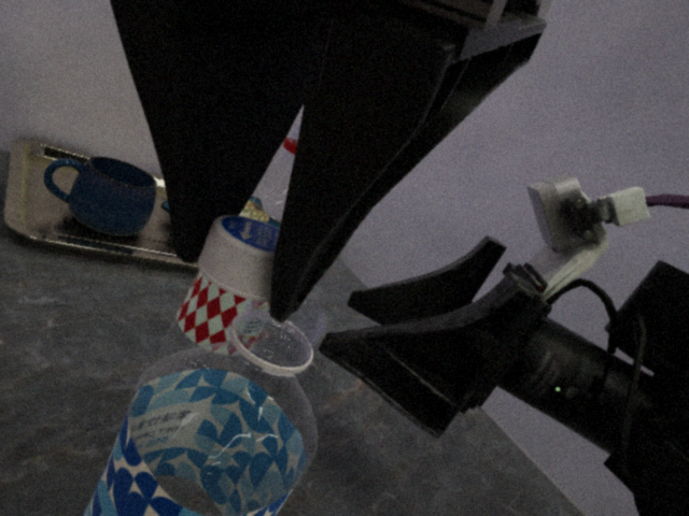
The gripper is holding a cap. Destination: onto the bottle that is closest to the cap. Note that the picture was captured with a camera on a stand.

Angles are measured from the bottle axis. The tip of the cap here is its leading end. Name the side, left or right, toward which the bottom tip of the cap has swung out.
right

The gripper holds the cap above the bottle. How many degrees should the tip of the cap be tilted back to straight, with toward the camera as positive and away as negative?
-2°

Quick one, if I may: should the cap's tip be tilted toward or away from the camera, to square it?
Away

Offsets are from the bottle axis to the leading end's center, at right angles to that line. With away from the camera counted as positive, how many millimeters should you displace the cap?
2.5 mm

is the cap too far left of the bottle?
yes
